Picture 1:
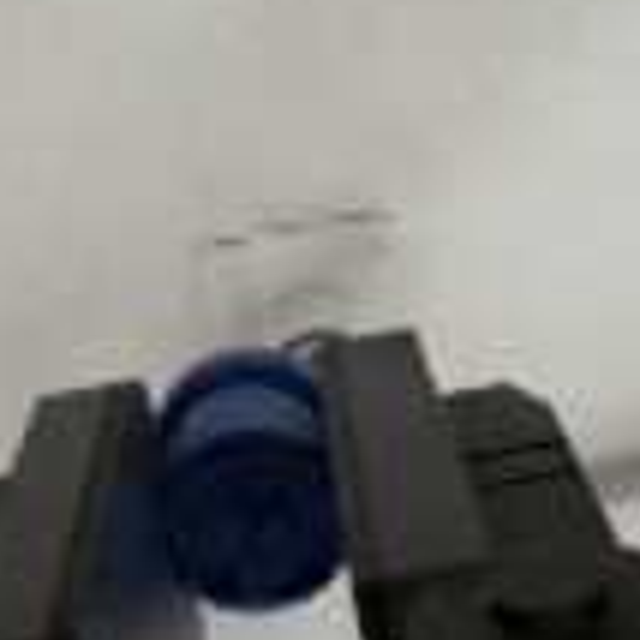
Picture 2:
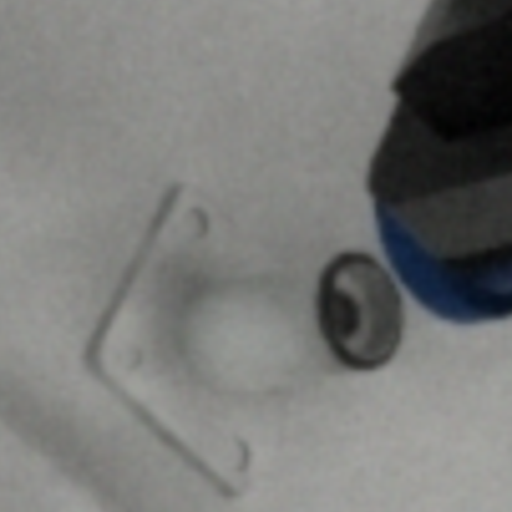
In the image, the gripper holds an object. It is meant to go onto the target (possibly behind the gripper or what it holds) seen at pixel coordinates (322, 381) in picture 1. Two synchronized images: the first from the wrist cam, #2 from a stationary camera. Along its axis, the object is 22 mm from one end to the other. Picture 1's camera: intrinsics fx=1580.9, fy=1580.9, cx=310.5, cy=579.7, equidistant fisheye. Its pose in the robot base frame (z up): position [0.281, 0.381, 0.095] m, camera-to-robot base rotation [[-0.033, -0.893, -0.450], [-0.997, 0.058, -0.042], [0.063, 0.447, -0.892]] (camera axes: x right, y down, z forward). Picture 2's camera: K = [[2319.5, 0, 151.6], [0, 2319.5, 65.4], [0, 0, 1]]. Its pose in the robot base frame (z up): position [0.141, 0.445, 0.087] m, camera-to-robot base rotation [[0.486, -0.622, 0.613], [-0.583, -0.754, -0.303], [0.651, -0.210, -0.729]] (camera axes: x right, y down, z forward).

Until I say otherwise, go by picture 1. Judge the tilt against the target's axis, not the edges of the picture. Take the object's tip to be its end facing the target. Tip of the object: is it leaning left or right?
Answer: Right.
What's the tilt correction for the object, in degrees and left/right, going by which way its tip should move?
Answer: 1.8° left
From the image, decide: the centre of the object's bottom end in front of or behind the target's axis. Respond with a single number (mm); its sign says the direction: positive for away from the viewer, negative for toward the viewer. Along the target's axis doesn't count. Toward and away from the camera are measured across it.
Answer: -0.8
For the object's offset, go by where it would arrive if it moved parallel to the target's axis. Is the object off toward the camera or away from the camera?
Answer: toward the camera
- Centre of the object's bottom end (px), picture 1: (251, 438)
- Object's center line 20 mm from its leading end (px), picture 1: (251, 560)
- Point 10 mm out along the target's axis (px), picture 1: (332, 425)
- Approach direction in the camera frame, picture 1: [-0.06, -0.45, 0.89]
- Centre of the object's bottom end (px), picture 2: (448, 215)
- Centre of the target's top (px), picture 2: (364, 310)
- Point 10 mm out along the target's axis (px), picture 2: (472, 290)
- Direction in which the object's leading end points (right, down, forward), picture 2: [-0.63, 0.22, 0.75]
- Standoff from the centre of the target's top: 12.2 mm
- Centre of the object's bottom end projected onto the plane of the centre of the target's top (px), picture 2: (317, 244)
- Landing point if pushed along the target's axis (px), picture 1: (247, 382)
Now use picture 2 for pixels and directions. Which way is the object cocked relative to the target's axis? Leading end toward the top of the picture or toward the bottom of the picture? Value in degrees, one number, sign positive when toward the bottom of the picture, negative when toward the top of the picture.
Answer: +1.0
